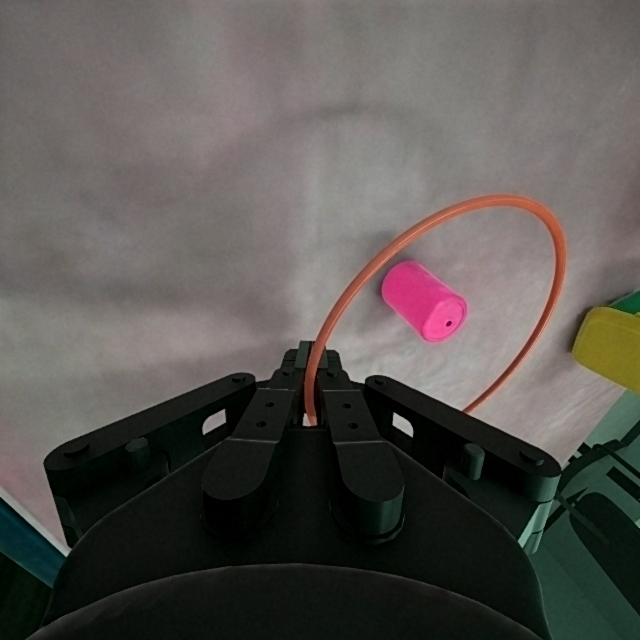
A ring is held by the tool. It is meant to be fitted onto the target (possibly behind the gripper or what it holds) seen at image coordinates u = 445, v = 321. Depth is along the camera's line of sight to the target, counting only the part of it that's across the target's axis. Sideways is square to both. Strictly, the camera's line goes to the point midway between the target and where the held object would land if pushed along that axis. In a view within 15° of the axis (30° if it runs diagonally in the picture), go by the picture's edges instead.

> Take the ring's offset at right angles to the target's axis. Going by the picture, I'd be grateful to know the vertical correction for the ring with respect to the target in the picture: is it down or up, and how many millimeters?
Up, 13 mm
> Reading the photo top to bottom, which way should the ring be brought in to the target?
Toward the top
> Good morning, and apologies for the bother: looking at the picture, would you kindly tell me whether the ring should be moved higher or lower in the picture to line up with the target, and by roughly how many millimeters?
Higher, by 13 mm
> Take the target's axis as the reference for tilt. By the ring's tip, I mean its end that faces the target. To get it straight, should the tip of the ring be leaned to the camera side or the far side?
Lean it 3° to the far side.
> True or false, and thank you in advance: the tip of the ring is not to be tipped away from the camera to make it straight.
False
